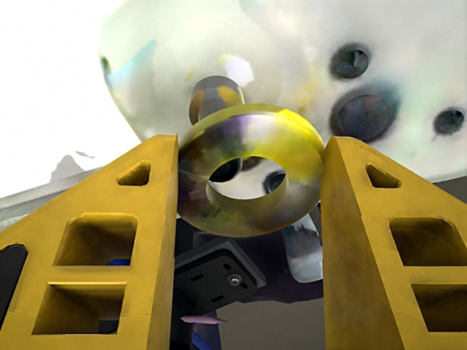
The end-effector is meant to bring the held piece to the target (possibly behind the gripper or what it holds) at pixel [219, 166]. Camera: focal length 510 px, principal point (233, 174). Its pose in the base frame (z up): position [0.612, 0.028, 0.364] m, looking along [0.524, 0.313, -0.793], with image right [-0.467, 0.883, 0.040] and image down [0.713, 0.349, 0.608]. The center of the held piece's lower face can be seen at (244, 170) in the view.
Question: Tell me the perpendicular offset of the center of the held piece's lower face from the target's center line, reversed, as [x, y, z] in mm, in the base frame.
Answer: [4.5, -4.1, 0.0]
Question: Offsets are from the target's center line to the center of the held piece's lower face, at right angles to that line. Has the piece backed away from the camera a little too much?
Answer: No
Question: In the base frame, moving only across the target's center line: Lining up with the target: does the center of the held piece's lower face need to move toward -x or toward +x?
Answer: +x
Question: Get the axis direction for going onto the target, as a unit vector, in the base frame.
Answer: [0.00, 0.00, -1.00]
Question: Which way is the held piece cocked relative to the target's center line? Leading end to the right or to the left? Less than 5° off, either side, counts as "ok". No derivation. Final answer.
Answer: ok
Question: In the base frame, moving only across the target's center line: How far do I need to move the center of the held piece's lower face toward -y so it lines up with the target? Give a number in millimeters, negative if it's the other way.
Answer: 4
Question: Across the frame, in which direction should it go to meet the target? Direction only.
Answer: left
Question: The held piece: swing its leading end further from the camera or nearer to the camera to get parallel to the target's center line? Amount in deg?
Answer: Further, 5.0°
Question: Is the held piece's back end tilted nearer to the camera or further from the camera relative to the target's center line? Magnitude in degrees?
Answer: Further, 5.0°
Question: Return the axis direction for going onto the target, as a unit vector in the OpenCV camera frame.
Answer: [-0.04, -0.61, 0.79]
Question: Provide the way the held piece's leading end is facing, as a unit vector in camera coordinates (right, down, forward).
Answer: [-0.03, -0.68, 0.74]
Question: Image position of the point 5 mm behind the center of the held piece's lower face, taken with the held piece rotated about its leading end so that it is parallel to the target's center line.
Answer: (246, 183)
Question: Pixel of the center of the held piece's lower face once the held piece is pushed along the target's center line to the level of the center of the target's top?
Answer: (243, 159)
